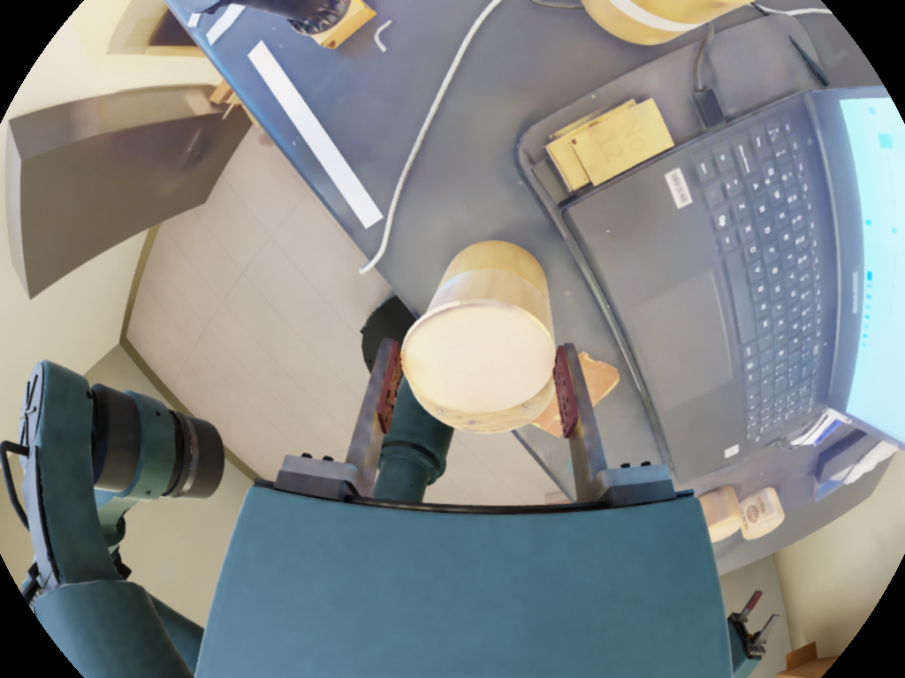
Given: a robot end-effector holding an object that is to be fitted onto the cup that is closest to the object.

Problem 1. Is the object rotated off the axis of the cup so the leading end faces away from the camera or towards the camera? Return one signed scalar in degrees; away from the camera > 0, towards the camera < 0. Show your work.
If it were straight, the object would be seen about 38° from end-on
It's seen about 45° from end-on
Its rear end leans 45 - 38 = 7° away from the camera, so its leading end points towards the camera
Final answer: -7
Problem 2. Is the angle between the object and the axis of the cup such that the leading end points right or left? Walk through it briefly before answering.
Leading end at (478, 362)
10 mm back along its center line: (478, 377)
If it were straight, that would be at (475, 375)
The difference has a component of 2.8 px right
At about 2.22 px/mm, that's 2.8 / 2.22 = 1.3 mm
Its rear end leans asin(1.3 / 10) = 7° that way, so its leading end points left
Final answer: Left
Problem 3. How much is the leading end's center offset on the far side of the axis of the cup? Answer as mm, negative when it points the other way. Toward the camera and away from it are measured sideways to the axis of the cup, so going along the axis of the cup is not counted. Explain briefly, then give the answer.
Leading end at (478, 362), cup at (478, 389)
Gap along the axis ≈ 8.8 mm
Pushed straight on, it lands at (480, 351)
Its miss has a component of 37.4 px towards the camera
Scale that way ≈ 1.5 px/mm
Offset = 37.4 / 1.5 = 24.9 mm
Final answer: -24.9
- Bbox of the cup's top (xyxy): [412, 331, 547, 433]
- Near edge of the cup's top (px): (489, 331)
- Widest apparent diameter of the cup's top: 136 px
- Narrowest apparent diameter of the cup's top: 101 px
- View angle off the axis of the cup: 42°
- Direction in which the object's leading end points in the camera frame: [0.05, -0.65, 0.75]
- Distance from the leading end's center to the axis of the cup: 25.1 mm
